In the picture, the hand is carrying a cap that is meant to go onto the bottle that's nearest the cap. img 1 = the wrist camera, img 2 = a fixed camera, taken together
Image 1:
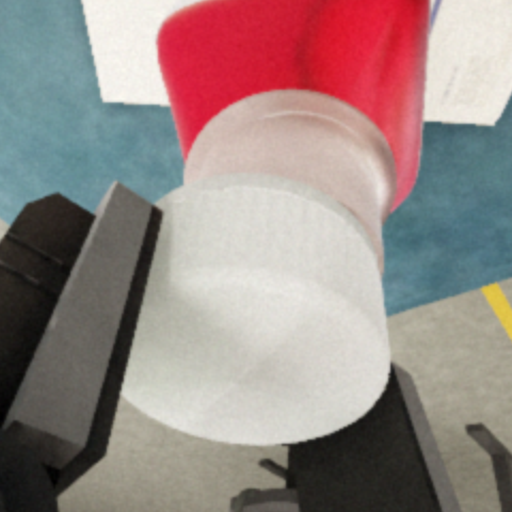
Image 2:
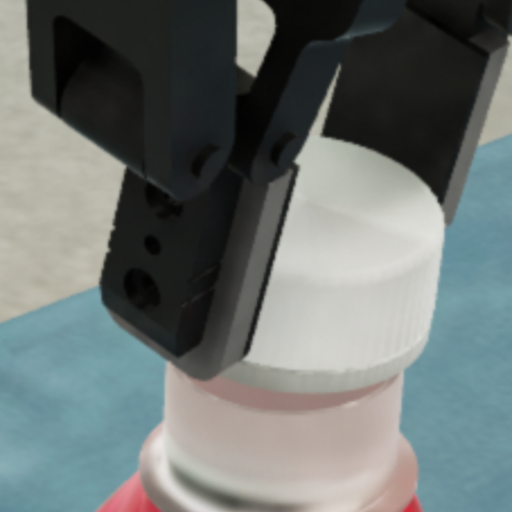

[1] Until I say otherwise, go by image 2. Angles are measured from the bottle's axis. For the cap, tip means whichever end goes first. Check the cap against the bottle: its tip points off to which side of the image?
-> Left
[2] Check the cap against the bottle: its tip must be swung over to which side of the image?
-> Right
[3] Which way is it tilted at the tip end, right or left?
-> left
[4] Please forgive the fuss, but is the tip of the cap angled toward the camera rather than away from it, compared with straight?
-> No
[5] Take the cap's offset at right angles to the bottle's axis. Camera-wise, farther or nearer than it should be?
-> Farther
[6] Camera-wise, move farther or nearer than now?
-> Nearer
